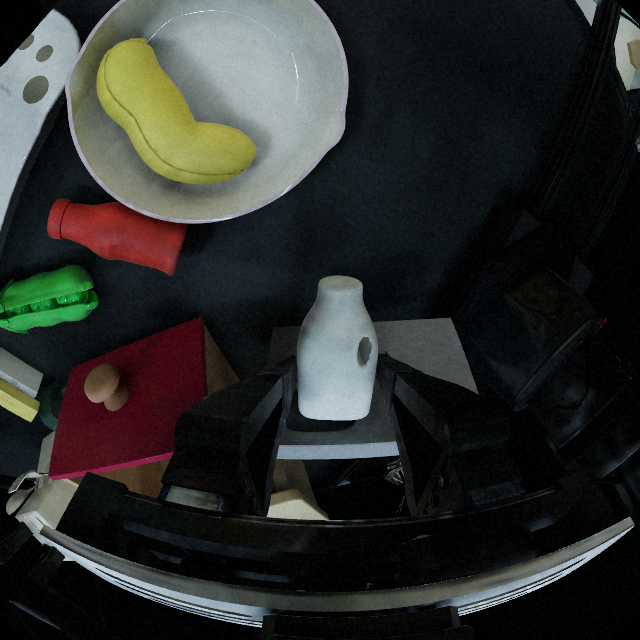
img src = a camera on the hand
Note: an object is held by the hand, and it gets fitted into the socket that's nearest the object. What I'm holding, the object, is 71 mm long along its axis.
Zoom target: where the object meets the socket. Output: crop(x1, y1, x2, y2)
crop(200, 200, 460, 460)
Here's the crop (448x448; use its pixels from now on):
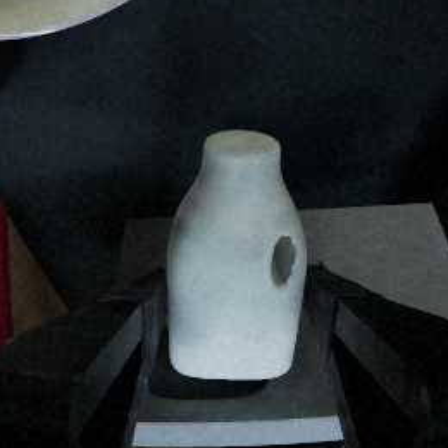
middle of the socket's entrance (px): (205, 353)
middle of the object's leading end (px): (230, 348)
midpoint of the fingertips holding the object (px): (234, 275)
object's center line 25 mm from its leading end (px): (234, 287)
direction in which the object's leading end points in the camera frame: [-0.02, 0.89, 0.46]
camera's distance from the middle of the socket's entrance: 17.6 cm
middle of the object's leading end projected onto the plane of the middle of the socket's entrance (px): (231, 355)
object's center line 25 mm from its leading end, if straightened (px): (226, 305)
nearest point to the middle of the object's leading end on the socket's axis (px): (204, 346)
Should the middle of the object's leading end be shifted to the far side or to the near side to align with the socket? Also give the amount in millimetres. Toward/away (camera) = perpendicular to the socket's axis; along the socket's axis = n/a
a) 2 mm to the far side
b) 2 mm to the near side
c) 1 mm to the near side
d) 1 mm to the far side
a
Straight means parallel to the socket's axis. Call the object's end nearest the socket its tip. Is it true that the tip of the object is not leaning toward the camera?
No
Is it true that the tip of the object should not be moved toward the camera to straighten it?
Yes
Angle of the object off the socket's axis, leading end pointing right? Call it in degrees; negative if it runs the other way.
-7.7
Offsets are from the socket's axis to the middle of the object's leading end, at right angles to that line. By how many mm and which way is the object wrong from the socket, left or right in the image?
9 mm right
